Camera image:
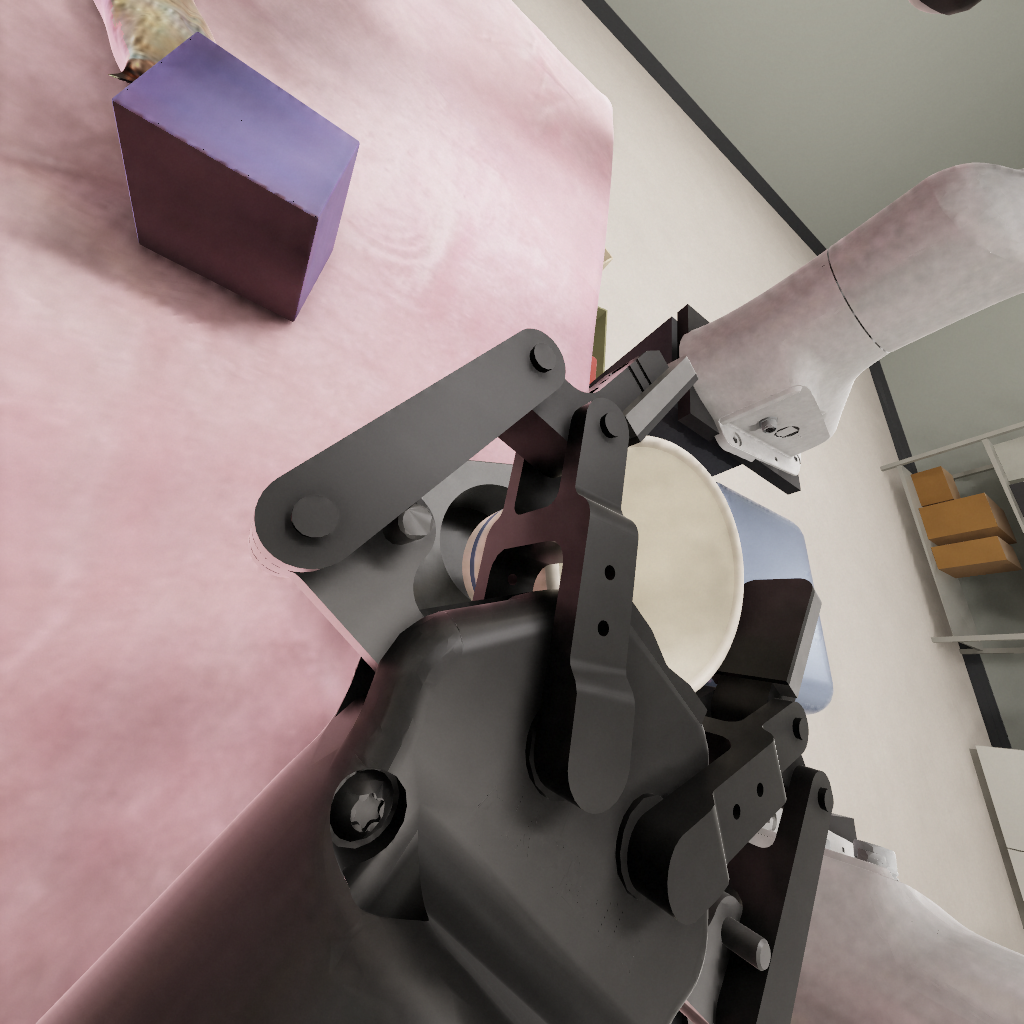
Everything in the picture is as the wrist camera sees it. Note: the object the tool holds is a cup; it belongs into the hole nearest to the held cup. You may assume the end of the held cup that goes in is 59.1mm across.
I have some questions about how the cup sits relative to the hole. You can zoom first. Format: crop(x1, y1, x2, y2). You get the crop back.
crop(330, 410, 710, 790)
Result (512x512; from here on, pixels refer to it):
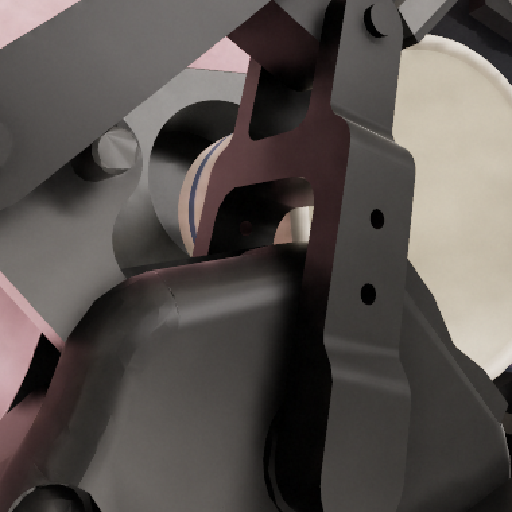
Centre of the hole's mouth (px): (230, 181)
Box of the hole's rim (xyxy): [148, 100, 300, 270]
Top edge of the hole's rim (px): (196, 102)
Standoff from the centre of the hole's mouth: 10.4 mm
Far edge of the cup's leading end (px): (309, 185)
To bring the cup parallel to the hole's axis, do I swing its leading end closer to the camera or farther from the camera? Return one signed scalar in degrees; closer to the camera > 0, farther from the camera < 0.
7
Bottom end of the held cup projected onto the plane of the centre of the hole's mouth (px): (234, 216)
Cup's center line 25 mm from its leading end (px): (290, 210)
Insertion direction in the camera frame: [-0.52, 0.30, 0.80]
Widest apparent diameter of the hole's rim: 175 px
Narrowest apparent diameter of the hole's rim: 146 px
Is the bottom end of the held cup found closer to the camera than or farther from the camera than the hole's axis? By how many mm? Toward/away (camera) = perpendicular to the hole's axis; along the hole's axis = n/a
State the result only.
4.0 mm closer
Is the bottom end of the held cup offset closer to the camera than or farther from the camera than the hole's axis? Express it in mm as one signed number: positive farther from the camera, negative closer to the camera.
-4.0
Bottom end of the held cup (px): (249, 210)
